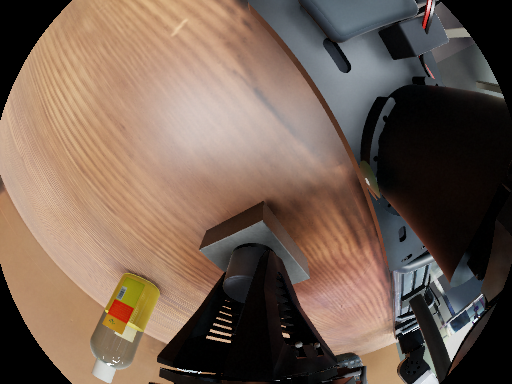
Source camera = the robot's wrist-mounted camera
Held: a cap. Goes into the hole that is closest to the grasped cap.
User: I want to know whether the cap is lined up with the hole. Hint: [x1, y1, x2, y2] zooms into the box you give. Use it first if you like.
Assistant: [210, 220, 310, 320]
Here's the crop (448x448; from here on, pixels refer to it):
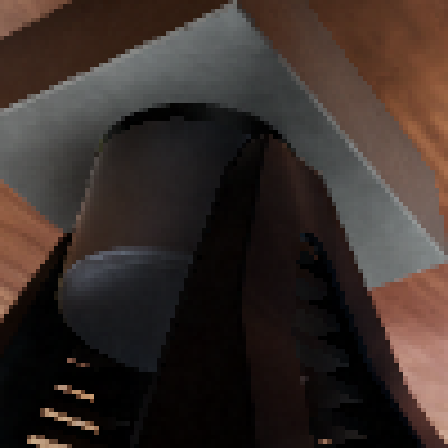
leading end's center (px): (191, 192)
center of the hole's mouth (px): (196, 173)
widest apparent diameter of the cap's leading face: 201 px
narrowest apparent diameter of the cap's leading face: 132 px
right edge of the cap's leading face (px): (291, 204)
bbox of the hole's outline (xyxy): [94, 102, 299, 233]
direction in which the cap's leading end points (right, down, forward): [0.12, -0.42, 0.90]
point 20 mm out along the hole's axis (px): (187, 276)
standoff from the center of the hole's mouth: 2.3 mm
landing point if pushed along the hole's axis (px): (192, 181)

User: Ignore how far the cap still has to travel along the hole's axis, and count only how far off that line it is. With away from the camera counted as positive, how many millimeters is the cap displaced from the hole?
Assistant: 2.0 mm

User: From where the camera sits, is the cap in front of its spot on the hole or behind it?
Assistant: behind

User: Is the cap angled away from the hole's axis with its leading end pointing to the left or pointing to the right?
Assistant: right

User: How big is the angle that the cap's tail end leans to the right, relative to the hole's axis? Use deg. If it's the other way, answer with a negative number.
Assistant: -4
